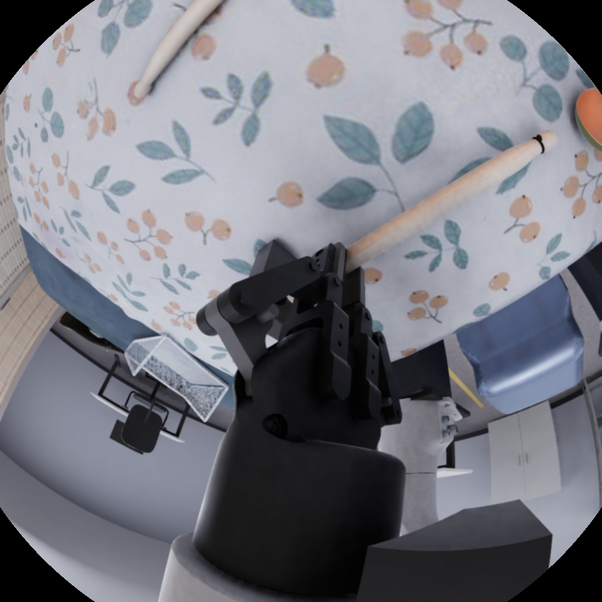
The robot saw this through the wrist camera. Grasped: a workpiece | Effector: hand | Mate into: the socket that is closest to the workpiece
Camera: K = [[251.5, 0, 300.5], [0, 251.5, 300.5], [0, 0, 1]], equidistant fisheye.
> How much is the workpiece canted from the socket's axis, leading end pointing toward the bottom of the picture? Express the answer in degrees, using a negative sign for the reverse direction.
4

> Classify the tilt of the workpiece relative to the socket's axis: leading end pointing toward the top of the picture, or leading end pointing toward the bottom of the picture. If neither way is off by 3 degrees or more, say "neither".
Down

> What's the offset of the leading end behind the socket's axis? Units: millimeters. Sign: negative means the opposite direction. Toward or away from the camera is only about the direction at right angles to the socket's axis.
4

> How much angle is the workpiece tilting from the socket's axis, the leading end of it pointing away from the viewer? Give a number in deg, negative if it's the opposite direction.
-6

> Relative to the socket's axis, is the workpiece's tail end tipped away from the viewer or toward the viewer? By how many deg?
6 degrees away

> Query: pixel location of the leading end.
(290, 297)

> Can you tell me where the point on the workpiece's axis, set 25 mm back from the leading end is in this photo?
(315, 281)

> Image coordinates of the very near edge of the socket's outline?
(271, 298)

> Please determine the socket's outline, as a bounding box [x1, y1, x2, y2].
[269, 284, 286, 305]

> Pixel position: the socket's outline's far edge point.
(284, 291)

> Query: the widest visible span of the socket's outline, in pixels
22

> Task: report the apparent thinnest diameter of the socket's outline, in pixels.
14

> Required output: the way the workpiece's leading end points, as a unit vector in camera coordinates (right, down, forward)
[-0.74, 0.45, 0.49]

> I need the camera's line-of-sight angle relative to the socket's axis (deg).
50

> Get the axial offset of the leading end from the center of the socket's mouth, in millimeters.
6

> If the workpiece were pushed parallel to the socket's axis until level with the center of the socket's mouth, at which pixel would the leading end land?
(284, 299)

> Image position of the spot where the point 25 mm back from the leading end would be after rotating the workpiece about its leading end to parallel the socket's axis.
(314, 284)
